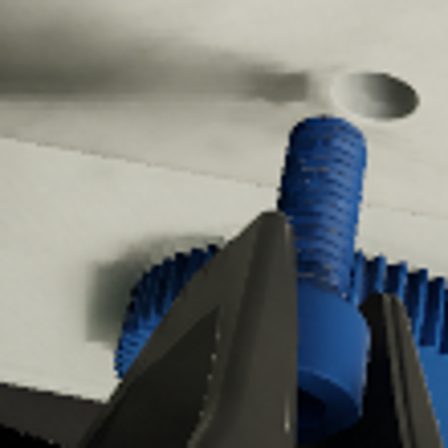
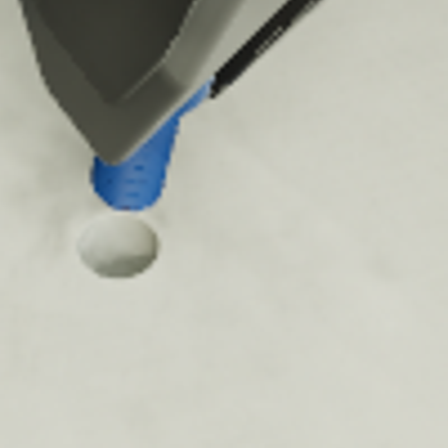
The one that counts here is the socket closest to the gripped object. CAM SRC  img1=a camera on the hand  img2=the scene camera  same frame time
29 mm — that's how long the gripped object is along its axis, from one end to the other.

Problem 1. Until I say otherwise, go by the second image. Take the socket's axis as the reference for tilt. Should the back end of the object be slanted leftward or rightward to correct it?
It should be slanted leftward.
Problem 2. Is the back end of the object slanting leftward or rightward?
It slants rightward.
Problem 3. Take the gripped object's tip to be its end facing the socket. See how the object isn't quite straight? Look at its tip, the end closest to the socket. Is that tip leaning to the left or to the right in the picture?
Left
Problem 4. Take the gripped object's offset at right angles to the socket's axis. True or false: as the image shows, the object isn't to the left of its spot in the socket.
True
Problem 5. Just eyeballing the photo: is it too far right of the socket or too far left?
It's too far right.
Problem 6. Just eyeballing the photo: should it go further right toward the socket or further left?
It should go further left.
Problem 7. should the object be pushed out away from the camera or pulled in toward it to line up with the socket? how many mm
pulled in toward the camera, 4 mm
